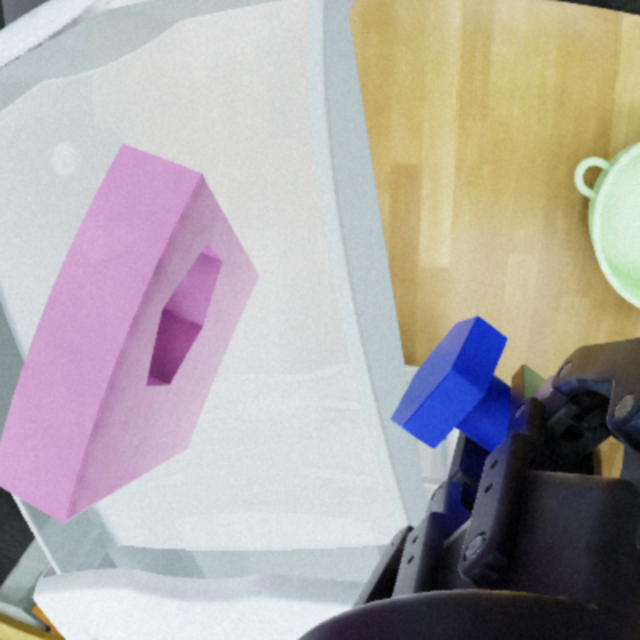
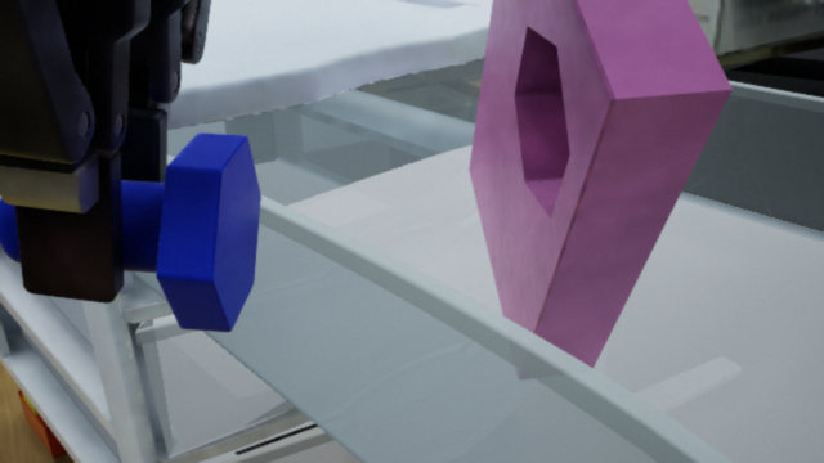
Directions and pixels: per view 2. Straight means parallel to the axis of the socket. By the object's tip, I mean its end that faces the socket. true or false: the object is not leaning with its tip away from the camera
true
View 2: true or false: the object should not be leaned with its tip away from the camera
false
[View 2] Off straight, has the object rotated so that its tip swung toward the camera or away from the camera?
Toward the camera
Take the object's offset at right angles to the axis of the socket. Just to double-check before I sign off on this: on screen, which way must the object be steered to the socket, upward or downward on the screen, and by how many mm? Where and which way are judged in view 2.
Upward, 21.4 mm
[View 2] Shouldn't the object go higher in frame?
Yes
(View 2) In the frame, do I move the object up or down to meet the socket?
up
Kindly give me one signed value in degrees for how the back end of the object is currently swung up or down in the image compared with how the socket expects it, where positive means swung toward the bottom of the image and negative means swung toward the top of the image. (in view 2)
-9°
